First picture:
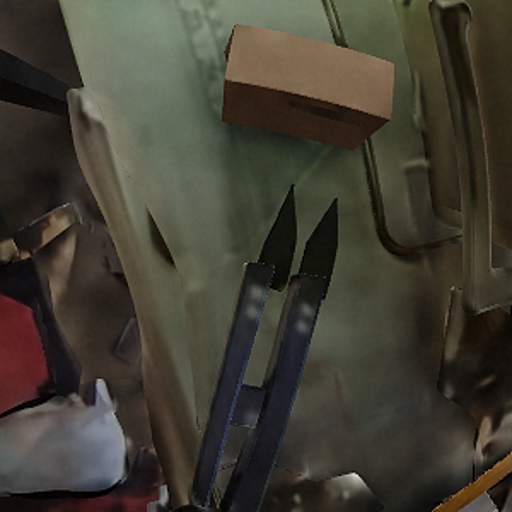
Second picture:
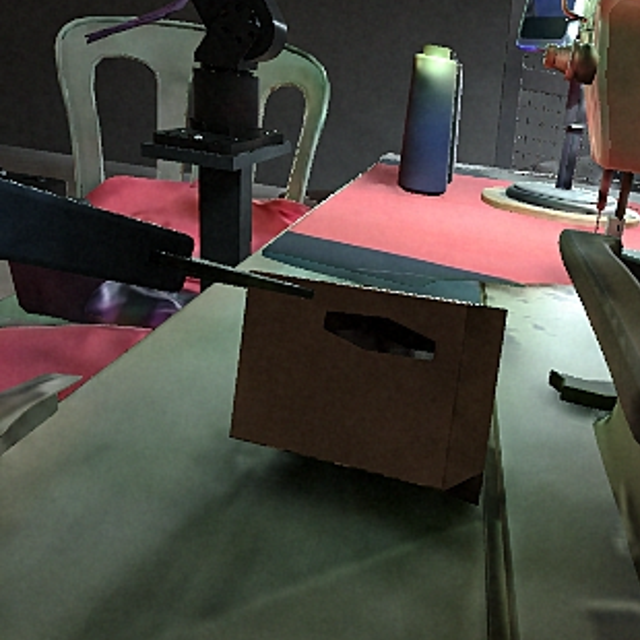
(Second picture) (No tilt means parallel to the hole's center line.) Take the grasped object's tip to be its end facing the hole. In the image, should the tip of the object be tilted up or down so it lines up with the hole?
up

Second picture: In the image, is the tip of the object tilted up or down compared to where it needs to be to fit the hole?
down

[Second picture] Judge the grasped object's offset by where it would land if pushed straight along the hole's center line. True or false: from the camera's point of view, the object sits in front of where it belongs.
False

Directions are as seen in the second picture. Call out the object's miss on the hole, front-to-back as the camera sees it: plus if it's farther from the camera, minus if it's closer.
+1.4 mm

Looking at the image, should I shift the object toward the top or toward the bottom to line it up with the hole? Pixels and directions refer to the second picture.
Shift it toward the bottom of the image.

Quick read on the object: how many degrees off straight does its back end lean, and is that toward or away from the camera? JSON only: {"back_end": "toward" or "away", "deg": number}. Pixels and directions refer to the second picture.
{"back_end": "away", "deg": 4.2}

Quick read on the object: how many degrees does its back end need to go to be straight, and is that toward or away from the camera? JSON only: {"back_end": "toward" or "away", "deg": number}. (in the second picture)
{"back_end": "toward", "deg": 4.2}

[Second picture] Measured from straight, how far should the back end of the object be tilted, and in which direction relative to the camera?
4.2°, toward the camera
